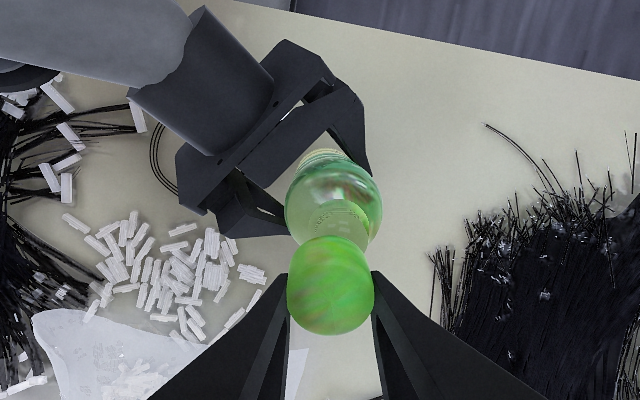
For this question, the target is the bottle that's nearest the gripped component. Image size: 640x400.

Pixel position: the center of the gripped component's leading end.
(328, 270)
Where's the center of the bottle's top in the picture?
(341, 240)
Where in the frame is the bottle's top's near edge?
(337, 214)
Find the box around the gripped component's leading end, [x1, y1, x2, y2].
[289, 234, 367, 303]
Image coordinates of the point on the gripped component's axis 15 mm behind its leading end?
(330, 293)
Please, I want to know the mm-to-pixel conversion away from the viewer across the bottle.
2.1
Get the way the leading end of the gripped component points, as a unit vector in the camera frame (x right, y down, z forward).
[-0.01, -0.31, 0.95]
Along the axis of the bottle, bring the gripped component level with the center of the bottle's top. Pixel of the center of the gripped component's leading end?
(326, 248)
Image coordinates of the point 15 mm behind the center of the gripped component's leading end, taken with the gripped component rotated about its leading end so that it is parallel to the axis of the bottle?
(330, 288)
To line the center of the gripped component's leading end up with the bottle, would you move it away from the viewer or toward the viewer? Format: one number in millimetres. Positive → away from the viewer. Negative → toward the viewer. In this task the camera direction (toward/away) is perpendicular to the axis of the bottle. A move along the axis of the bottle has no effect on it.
-2.5
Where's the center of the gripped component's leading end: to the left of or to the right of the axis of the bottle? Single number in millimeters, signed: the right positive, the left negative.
-7.1
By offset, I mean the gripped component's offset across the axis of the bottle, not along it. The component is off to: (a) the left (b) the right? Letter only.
a
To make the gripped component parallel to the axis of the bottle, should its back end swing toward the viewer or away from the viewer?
toward
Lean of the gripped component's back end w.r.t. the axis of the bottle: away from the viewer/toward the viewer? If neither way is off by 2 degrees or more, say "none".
away
